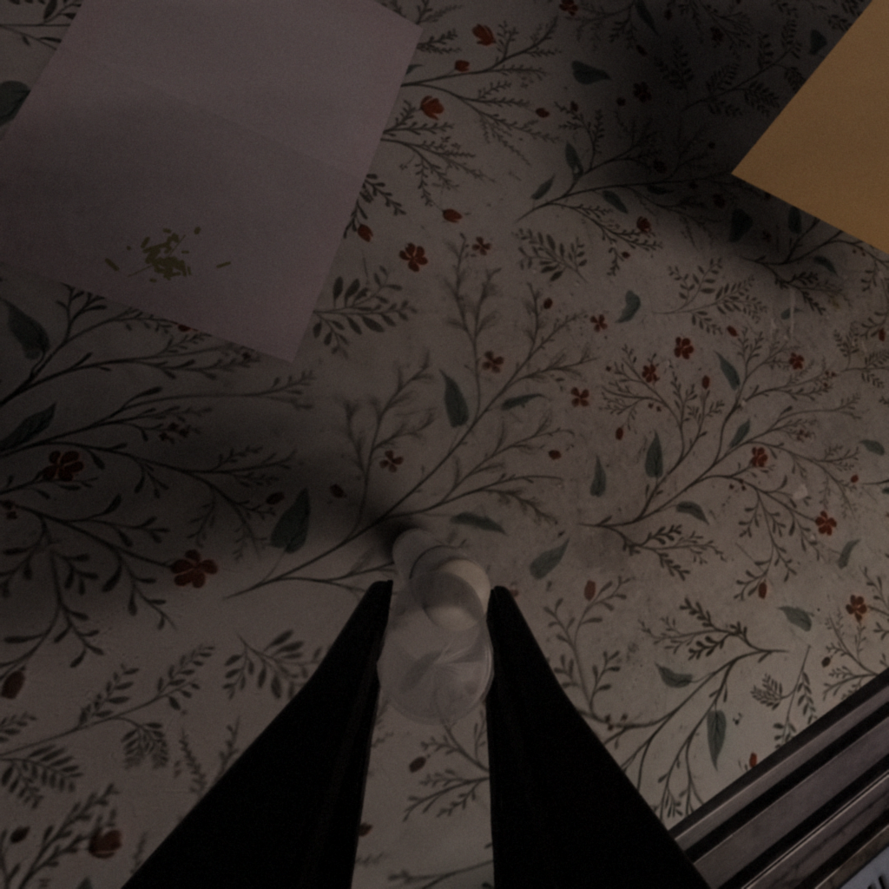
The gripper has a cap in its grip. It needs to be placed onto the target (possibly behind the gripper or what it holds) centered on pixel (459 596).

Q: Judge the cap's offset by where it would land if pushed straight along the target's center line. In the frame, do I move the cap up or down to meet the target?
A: up

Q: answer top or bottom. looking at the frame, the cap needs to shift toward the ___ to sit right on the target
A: top

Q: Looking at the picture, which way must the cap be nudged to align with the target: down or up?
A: Up

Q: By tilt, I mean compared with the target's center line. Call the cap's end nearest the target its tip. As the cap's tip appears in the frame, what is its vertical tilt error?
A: Tip tilted up

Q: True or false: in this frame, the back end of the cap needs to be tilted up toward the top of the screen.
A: True

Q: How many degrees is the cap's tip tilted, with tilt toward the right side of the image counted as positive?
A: 13°

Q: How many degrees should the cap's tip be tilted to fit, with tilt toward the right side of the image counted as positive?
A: -13°

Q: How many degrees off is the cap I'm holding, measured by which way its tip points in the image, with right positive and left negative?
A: 13°

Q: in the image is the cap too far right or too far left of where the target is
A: too far left

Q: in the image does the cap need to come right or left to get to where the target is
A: right

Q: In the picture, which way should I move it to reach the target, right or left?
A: right
